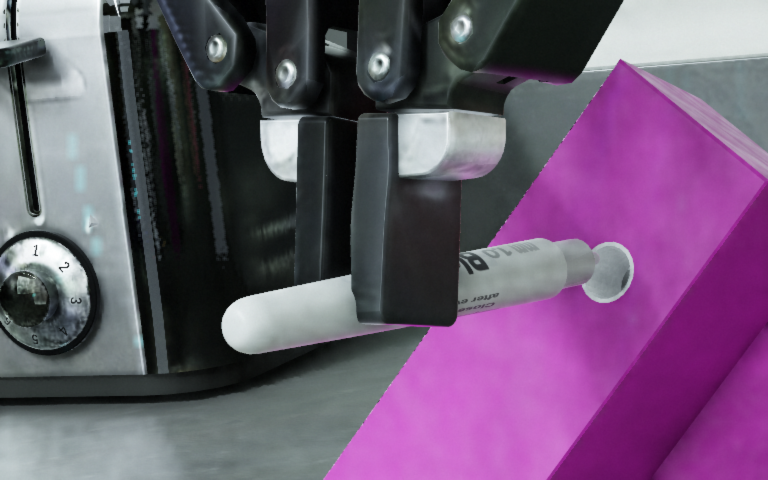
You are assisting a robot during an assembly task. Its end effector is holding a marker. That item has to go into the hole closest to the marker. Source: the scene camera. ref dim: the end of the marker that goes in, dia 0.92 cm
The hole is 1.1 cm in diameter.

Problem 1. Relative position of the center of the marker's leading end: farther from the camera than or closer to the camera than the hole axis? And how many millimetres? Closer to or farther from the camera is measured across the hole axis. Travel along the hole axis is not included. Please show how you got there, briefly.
Leading end at (597, 257), hole at (607, 272)
Gap along the axis ≈ 10.9 mm
Pushed straight in, it lands at (625, 268)
Its miss has a component of 16.2 px closer to the camera
Scale that way ≈ 4.07 px/mm
Offset = 16.2 / 4.07 = 4.0 mm
Answer: 4.0 mm closer
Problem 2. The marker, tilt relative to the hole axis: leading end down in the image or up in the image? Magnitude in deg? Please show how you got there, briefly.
Leading end at (597, 257)
50 mm back along its center line: (436, 288)
If it were straight, that would be at (452, 204)
The difference has a component of 84.7 px down in the image
At about 5.42 px/mm, that's 84.7 / 5.42 = 15.6 mm
Its back end leans asin(15.6 / 50) = 18° that way, so its leading end points up in the image
Answer: 18° up
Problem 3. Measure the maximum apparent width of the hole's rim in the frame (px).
54
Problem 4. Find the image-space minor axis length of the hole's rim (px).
44
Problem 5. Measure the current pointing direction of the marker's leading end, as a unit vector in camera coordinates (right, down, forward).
[0.66, -0.11, 0.74]
